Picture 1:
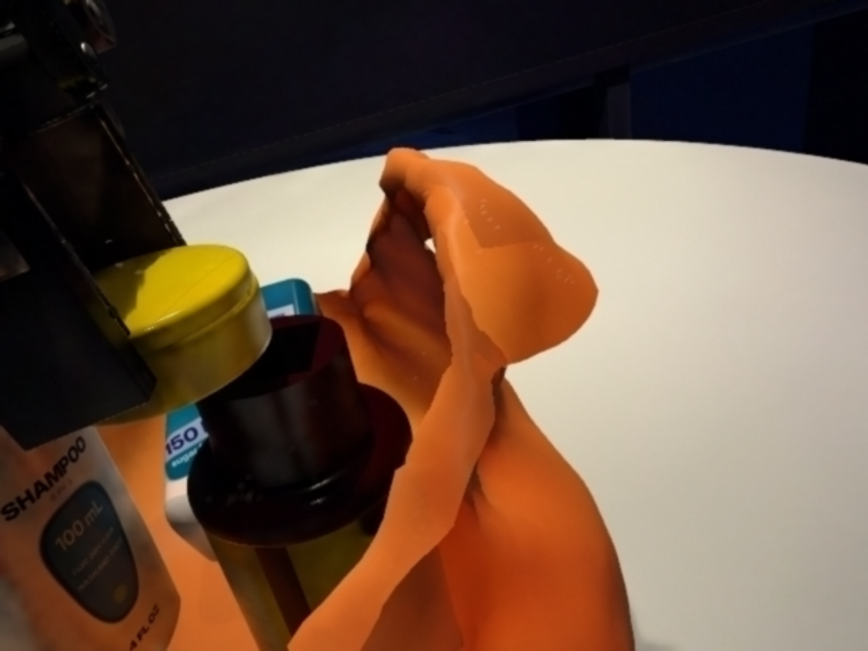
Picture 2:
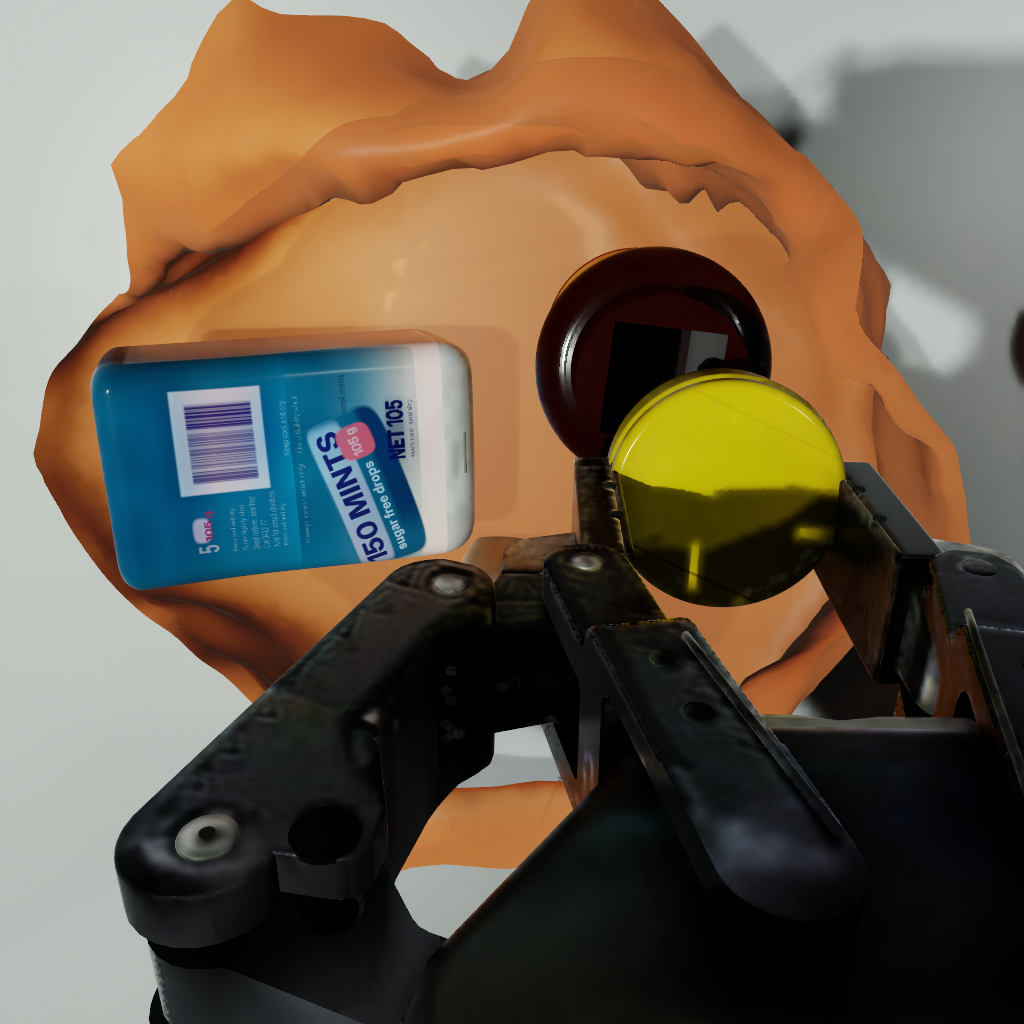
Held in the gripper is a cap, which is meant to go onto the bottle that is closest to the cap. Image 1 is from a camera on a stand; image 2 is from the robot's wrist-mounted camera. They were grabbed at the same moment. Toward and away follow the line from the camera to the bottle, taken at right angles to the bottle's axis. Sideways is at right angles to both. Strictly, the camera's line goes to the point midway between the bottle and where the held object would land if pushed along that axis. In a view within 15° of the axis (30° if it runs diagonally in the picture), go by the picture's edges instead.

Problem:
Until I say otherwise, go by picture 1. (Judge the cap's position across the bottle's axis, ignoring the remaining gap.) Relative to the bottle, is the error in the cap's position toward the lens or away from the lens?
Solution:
Toward the lens
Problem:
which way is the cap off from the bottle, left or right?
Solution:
left
